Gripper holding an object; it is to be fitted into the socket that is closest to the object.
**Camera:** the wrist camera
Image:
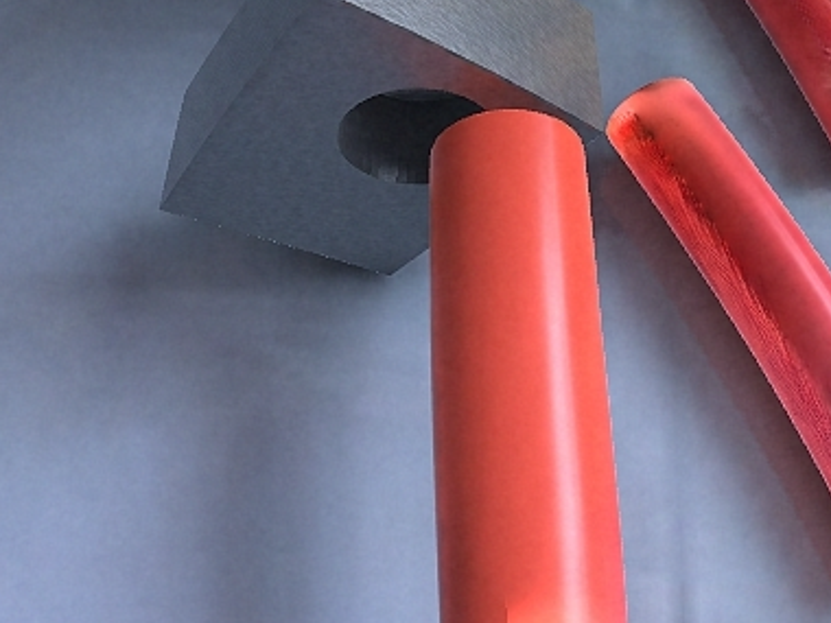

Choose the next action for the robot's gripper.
Shift the object 23 mm to the left and 9 mm further from the camera. Then guide it straight in.
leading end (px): [507, 154]
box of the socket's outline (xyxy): [336, 88, 498, 184]
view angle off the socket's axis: 52 deg
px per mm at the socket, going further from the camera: 2.2
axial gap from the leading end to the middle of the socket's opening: 12 mm
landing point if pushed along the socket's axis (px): [506, 118]
